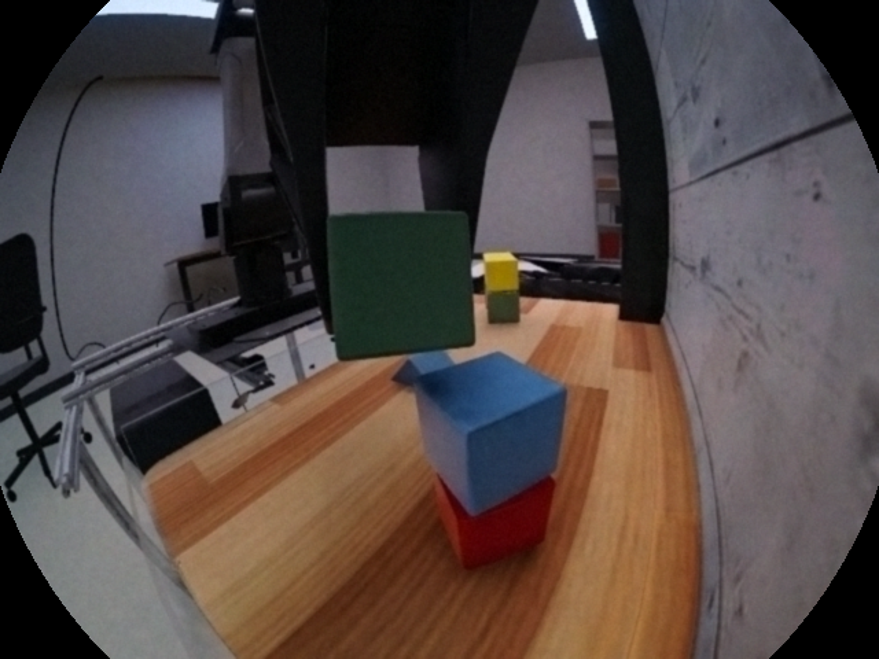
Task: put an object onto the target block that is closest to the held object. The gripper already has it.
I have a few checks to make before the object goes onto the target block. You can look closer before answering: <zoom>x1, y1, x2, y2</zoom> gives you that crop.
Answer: <zoom>100, 80, 620, 600</zoom>
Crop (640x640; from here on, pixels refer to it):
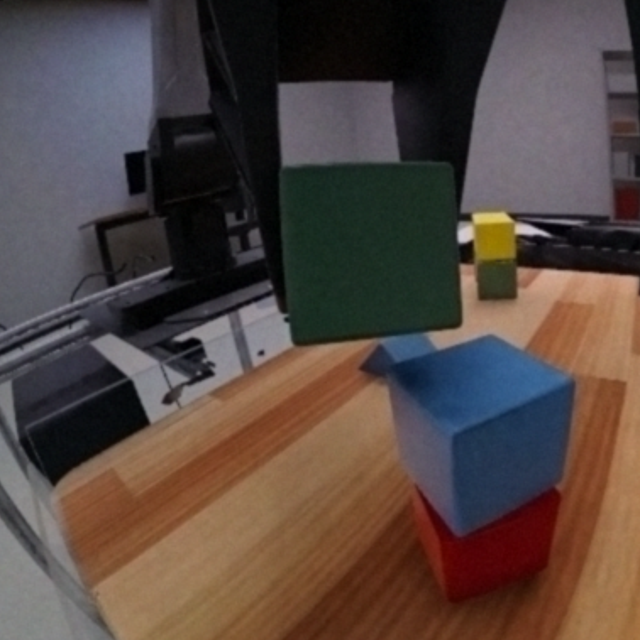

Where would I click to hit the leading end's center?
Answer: (367, 327)

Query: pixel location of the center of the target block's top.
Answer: (476, 371)

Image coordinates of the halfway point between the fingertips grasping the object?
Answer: (366, 295)

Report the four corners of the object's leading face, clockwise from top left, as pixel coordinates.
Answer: (293, 325), (416, 312), (465, 328), (291, 349)

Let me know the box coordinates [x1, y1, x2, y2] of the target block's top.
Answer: [383, 331, 579, 434]

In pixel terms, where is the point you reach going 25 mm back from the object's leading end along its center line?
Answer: (357, 200)

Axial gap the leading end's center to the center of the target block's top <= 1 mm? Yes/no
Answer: no

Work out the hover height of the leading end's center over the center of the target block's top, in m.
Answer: 0.011 m

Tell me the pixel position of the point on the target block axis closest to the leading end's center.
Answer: (474, 320)

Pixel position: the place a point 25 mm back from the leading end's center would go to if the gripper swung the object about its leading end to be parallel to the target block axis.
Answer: (349, 199)

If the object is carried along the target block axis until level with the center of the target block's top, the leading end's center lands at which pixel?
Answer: (374, 377)

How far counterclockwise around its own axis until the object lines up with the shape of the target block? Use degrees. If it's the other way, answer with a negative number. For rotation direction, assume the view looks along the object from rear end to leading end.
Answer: 8

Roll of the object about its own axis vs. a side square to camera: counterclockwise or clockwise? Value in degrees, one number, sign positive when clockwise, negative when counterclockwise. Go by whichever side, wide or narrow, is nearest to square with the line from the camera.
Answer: -9

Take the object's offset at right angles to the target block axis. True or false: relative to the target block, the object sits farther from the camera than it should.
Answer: True

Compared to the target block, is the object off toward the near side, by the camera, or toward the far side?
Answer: Toward the far side, 2 mm.

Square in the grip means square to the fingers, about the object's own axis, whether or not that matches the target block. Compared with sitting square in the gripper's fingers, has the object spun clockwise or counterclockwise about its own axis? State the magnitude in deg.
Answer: counterclockwise, 1°

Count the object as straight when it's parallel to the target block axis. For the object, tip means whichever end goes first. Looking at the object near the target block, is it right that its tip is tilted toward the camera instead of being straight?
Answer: Yes

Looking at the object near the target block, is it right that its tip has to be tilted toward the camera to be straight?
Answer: No

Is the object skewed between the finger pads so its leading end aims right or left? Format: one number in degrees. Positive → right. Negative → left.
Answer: 0
